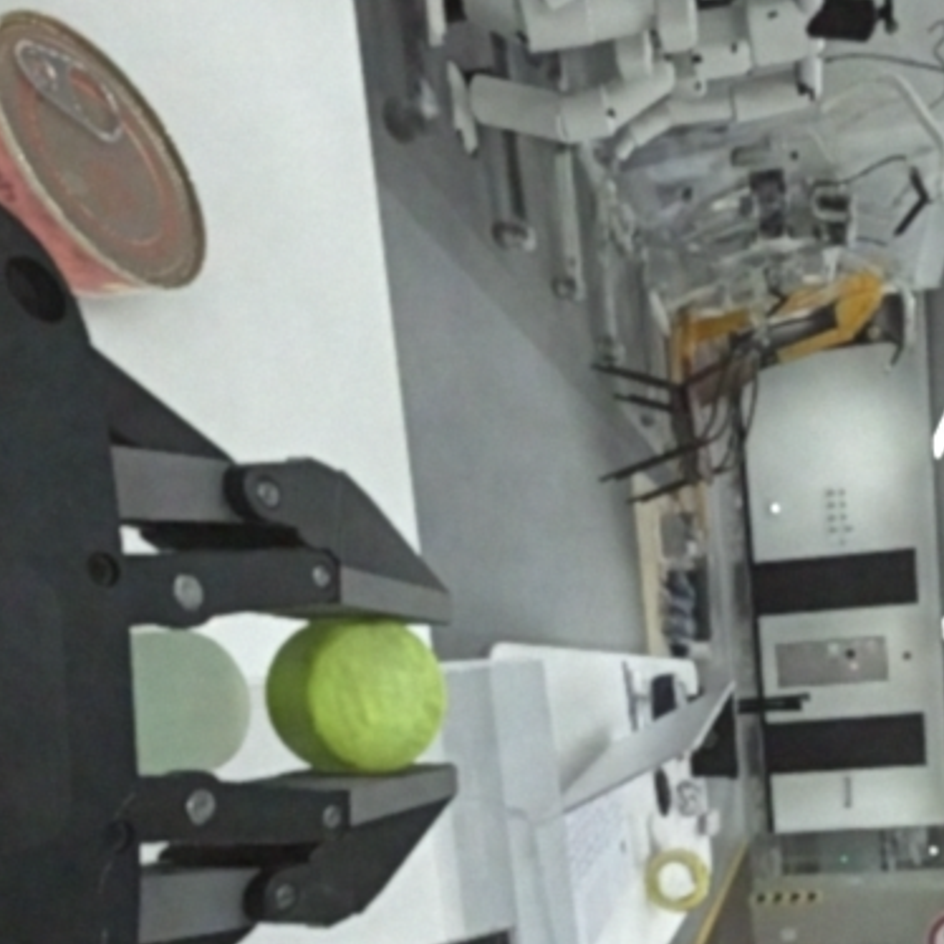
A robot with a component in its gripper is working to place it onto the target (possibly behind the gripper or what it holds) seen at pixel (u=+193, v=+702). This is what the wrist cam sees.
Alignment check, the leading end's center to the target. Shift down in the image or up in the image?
Up

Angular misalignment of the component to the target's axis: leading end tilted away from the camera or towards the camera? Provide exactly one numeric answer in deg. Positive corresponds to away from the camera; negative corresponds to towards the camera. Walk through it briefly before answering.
If it were straight, the component would be seen about 55° from end-on
It's seen about 33° from end-on
Its back end leans 55 - 33 = 22° towards the camera, so its leading end points away from the camera
=> 22

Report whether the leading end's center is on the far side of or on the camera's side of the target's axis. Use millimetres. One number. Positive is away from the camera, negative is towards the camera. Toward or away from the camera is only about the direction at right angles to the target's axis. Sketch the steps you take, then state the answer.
Leading end at [346, 696], target at [193, 702]
Gap along the axis ≈ 18.2 mm
Pushed straight on, it lands at [260, 702]
Its miss has a component of 66.5 px away from the camera
Scale that way ≈ 4.3 px/mm
Offset = 66.5 / 4.3 = 15.5 mm
=> 15.5

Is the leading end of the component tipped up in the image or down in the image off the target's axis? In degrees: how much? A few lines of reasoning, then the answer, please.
Leading end at [346, 696]
10 mm back along its center line: [379, 695]
If it were straight, that would be at [394, 692]
The difference has a component of 1.8 px down in the image
At about 5.19 px/mm, that's 1.8 / 5.19 = 0.3 mm
Its back end leans asin(0.3 / 10) = 2° that way, so its leading end points up in the image
=> Up, 2°

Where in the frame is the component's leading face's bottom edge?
[355, 772]

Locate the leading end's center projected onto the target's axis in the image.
[288, 694]

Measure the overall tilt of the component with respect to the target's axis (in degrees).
22°
